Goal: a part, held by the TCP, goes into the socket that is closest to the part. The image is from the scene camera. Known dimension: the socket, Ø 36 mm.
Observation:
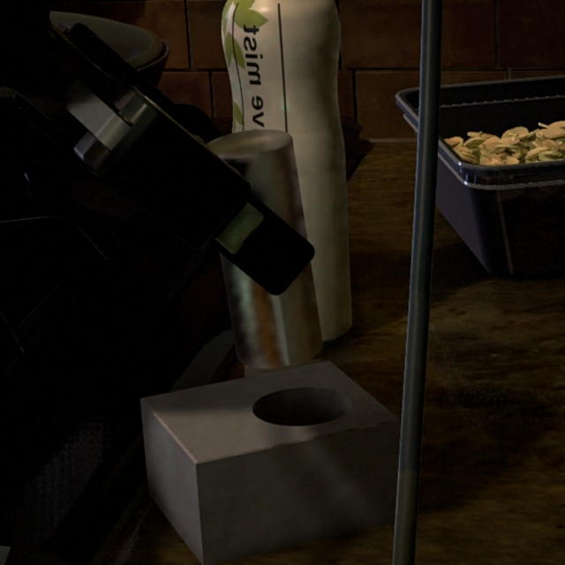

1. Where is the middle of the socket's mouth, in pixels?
(301, 406)

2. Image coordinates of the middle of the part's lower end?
(280, 351)

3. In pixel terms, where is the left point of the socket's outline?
(252, 409)

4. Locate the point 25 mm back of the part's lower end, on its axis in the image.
(270, 287)

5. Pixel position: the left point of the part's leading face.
(237, 356)

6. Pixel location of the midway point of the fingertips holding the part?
(281, 258)

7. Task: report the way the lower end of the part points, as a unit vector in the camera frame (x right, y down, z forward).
[0.13, 0.92, 0.36]

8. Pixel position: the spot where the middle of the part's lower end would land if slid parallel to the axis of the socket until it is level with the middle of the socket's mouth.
(283, 405)

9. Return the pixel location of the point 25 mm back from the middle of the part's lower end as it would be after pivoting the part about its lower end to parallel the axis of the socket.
(276, 285)

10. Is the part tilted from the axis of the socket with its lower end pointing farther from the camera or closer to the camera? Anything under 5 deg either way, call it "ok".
ok

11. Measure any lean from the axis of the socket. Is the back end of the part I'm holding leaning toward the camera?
Yes.

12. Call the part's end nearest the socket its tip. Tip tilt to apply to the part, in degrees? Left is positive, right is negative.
+4.3°

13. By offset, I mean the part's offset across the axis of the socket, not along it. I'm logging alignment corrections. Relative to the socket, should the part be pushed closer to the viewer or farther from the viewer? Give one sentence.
It should be pushed closer to the viewer.

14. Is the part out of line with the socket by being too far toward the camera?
No
